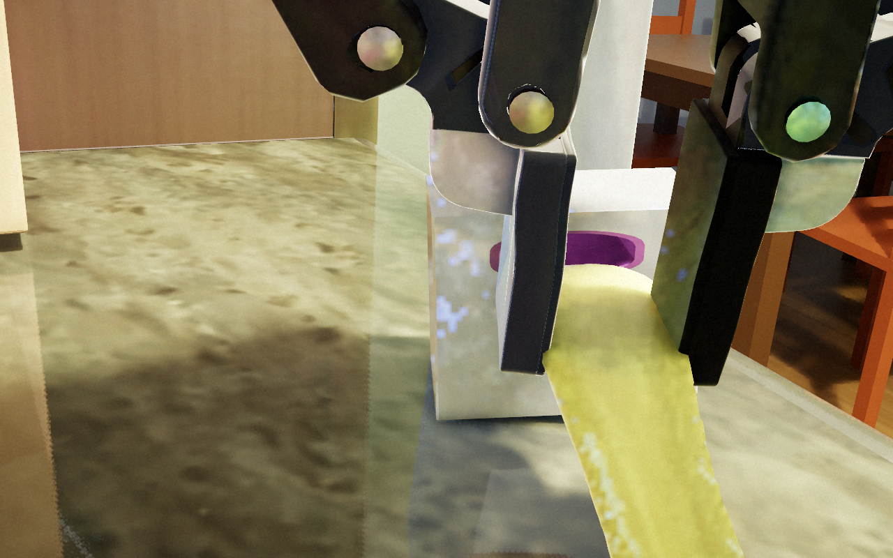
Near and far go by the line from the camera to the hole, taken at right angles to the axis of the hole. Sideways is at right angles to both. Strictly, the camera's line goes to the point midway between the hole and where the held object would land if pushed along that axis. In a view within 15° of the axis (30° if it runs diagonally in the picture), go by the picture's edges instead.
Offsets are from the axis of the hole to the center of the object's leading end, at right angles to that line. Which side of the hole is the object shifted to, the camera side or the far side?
The camera side, 3 mm.

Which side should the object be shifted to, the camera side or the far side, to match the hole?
The far side, 3 mm.

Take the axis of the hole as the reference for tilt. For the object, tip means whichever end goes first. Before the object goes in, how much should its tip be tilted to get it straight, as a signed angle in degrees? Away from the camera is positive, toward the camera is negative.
-3°

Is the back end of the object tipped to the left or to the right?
left

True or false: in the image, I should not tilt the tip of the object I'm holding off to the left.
False

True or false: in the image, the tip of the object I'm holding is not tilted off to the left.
True
